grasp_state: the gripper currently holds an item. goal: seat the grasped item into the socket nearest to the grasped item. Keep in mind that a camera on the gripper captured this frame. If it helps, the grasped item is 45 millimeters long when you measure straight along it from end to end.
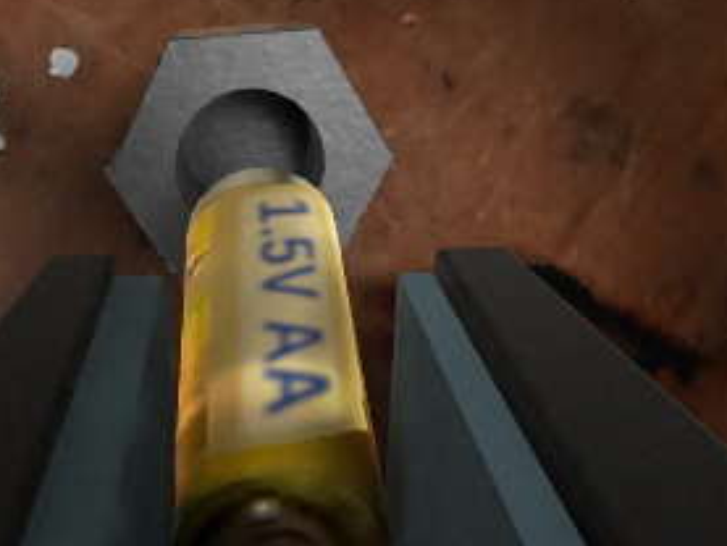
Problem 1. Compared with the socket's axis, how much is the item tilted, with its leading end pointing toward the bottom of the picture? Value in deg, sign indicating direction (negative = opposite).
-16

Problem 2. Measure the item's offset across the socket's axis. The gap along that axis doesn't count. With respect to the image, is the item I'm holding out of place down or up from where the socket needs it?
down

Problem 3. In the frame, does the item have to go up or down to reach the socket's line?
It has to go up in the frame.
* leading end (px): (261, 234)
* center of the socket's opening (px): (250, 167)
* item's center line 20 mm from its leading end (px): (268, 348)
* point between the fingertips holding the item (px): (275, 479)
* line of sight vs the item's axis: 27°
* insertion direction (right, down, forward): [0.02, -0.40, 0.91]
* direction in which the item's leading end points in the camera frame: [0.02, -0.64, 0.77]

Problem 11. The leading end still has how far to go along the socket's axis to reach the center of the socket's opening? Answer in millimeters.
Hard to tell from nearly end-on: about 28 to 43 mm. A side view would settle it.
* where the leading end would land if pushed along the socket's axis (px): (253, 181)
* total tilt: 16°
